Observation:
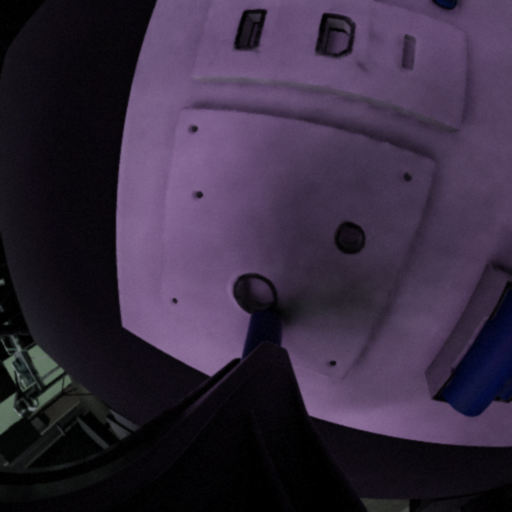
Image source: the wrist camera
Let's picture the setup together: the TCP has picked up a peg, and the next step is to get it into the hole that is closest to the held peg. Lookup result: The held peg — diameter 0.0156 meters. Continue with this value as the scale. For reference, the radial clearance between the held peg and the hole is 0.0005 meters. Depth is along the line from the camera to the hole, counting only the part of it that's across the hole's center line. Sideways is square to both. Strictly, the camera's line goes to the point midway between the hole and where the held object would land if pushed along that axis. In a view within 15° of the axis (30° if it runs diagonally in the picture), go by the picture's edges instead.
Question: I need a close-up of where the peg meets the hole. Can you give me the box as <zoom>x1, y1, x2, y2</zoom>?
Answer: <zoom>210, 230, 330, 350</zoom>
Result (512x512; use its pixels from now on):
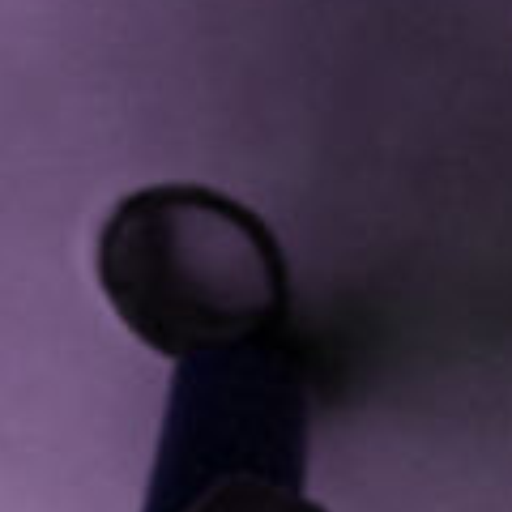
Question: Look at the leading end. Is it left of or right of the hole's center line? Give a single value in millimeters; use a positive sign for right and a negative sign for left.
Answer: 11
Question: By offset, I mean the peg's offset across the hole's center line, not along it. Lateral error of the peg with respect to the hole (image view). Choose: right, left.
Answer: Right
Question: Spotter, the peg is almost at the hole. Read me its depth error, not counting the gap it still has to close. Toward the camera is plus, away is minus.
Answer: -7 mm
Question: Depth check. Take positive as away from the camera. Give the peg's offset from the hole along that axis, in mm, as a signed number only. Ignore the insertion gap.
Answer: +7
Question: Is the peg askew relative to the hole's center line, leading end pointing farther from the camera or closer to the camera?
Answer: Closer
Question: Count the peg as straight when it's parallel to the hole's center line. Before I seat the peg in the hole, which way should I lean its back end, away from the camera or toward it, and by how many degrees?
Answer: Toward the camera, by 4 degrees.
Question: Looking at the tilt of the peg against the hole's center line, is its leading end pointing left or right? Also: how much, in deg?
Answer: 16° left
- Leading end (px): (241, 389)
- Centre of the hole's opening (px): (192, 277)
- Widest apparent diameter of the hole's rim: 156 px
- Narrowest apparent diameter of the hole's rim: 130 px
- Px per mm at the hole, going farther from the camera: 7.8
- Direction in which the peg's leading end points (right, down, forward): [0.13, -0.50, 0.86]
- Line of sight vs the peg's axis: 45°
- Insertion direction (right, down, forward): [0.34, -0.30, 0.89]
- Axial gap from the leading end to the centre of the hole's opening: 3 mm
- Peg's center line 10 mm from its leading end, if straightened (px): (211, 439)
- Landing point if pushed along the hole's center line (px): (249, 376)
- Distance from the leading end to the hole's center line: 13 mm
